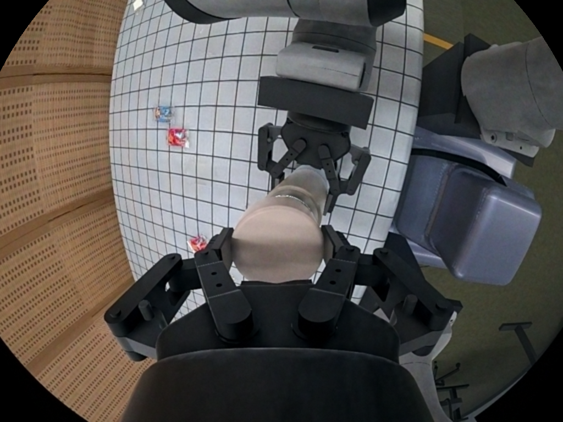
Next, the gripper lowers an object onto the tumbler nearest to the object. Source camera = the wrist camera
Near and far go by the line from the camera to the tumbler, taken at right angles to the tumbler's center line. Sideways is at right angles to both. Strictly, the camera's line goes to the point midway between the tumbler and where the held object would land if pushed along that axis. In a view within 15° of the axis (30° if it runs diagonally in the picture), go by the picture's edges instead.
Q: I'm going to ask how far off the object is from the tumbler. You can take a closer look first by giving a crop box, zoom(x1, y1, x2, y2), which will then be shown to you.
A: zoom(230, 180, 370, 320)
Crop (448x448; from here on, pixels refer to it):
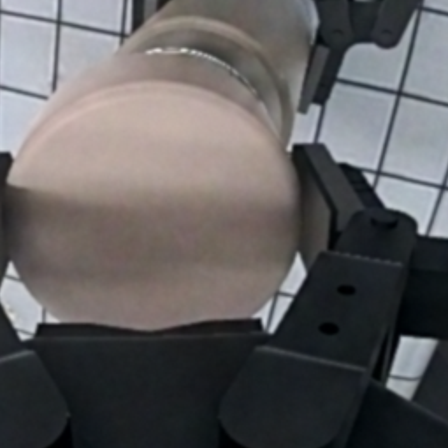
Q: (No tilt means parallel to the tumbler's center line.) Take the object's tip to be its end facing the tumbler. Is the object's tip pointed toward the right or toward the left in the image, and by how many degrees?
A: Toward the left, 12.4°
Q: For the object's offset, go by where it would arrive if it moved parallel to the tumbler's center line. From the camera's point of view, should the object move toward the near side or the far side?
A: Toward the far side.
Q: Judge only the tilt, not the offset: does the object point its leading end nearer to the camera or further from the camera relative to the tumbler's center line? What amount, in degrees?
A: Further, 11.2 deg
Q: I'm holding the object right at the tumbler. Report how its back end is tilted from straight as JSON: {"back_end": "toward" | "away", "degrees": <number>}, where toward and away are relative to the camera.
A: {"back_end": "toward", "degrees": 11.2}
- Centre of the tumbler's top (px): x=178, y=139
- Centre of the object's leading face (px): x=152, y=181
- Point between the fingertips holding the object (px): x=152, y=189
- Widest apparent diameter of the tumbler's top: 193 px
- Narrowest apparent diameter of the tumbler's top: 170 px
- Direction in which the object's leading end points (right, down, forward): [-0.02, -0.30, 0.95]
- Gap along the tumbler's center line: 38 mm
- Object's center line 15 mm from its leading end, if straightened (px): x=133, y=212
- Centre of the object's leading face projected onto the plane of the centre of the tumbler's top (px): x=189, y=120
